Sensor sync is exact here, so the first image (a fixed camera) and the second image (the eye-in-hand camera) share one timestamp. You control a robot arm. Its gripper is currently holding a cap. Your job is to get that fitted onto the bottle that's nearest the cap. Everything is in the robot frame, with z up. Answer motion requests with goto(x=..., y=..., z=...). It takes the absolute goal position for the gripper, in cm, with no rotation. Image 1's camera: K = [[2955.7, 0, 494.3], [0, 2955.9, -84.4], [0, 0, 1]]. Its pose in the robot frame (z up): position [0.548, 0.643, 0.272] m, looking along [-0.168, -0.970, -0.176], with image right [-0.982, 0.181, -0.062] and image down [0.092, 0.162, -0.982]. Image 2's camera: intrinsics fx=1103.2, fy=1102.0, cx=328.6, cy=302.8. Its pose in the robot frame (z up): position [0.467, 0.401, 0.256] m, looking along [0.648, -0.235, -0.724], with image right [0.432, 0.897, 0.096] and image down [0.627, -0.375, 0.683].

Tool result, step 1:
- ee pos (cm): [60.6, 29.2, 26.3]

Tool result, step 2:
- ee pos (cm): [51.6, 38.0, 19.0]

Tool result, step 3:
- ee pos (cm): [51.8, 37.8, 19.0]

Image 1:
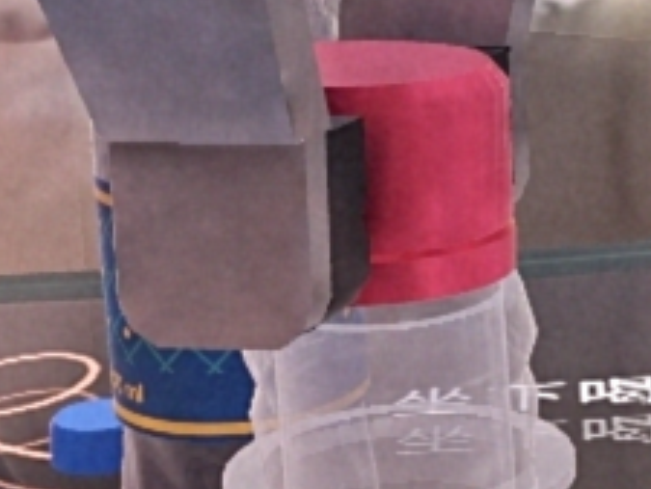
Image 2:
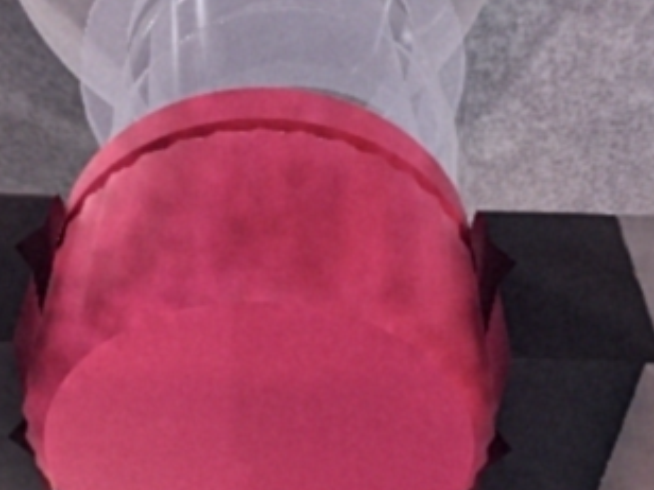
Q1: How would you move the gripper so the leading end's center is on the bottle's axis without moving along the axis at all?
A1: goto(x=51.5, y=38.1, z=19.0)
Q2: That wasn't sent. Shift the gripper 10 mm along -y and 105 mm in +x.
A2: goto(x=62.3, y=36.8, z=19.0)
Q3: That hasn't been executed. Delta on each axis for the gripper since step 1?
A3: [-8.8, 8.6, -7.3]
